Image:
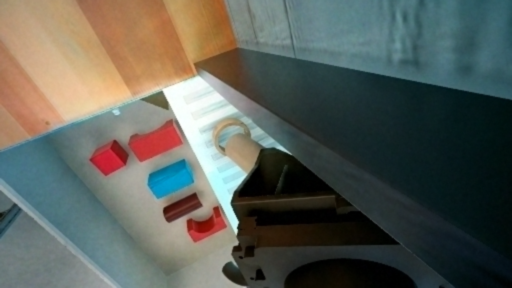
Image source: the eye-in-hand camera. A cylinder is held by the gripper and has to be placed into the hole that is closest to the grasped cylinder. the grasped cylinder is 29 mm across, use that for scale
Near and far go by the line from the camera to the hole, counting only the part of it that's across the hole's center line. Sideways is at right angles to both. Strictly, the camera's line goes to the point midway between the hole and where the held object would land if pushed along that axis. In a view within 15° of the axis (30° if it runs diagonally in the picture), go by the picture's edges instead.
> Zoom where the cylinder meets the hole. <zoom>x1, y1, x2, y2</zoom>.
<zoom>190, 100, 290, 200</zoom>
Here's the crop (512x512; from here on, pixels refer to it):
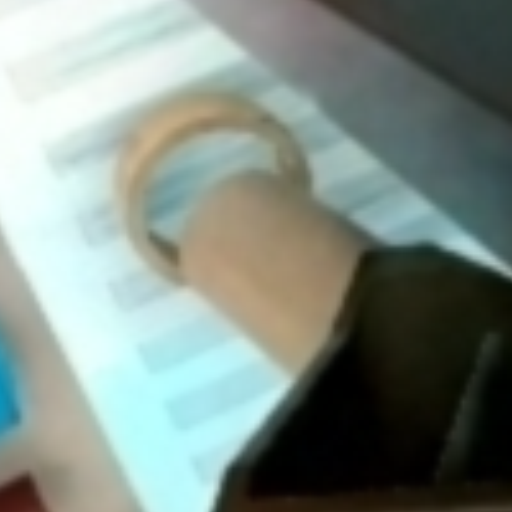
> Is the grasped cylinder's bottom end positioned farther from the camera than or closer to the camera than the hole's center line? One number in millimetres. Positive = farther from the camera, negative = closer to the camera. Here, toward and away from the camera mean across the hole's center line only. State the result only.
1.9
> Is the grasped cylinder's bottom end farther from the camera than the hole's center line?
yes
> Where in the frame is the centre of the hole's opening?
(221,205)
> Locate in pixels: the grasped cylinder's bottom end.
(244,238)
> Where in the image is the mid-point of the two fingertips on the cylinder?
(420,319)
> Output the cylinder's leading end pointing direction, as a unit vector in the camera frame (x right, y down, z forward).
[-0.52, -0.34, 0.78]
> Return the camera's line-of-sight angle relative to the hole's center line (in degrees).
27.4°
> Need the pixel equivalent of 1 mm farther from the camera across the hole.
4.3
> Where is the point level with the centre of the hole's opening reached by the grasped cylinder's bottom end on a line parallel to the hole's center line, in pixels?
(227,210)
